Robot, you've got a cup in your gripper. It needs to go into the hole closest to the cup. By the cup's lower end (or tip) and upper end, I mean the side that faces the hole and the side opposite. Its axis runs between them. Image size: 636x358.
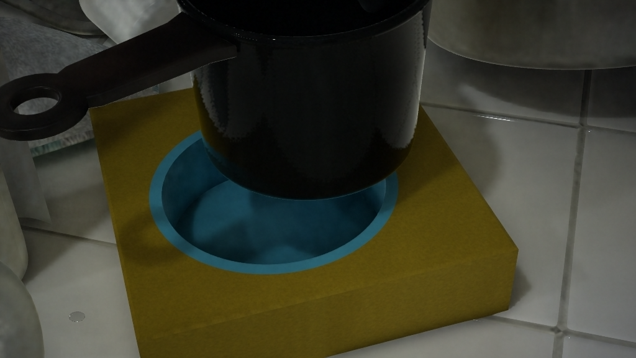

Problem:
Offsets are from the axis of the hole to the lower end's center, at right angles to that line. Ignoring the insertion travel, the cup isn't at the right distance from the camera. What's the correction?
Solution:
Bring it closer to the camera.
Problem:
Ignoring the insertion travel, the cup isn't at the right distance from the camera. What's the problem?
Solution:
It's too far from the camera.
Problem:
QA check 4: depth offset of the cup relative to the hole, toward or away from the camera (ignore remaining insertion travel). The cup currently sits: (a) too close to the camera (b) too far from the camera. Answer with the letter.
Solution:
b
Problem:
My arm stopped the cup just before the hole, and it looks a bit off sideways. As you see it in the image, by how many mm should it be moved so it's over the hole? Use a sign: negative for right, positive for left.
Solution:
+12.6 mm
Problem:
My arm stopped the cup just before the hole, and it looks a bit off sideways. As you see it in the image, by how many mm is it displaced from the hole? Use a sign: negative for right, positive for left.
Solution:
-12.6 mm
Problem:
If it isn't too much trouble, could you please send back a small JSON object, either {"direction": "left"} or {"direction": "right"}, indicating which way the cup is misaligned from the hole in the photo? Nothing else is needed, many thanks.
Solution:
{"direction": "right"}
